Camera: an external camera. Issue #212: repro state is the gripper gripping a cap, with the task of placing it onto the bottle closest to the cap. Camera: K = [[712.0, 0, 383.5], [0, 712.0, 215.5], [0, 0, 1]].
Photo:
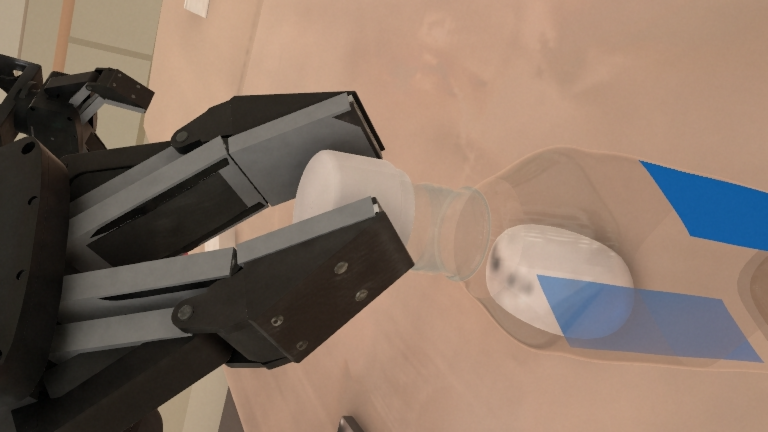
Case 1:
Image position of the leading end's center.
[390, 218]
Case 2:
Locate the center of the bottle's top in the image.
[414, 226]
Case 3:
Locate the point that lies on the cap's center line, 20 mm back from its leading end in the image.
[326, 207]
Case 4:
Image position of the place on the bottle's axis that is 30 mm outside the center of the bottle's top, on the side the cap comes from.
[319, 211]
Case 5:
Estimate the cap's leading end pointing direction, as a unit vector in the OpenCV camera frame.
[0.88, 0.15, 0.44]
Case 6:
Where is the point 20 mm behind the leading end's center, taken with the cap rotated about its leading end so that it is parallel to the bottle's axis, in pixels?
[326, 208]
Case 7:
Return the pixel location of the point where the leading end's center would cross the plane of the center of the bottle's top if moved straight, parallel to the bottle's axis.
[413, 222]
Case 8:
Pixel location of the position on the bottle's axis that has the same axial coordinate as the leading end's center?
[392, 222]
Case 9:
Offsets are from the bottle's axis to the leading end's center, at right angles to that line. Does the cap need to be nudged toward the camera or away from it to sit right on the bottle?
Toward it
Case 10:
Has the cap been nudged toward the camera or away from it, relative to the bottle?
Away from it
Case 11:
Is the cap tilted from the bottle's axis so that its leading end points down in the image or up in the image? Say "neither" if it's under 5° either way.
neither
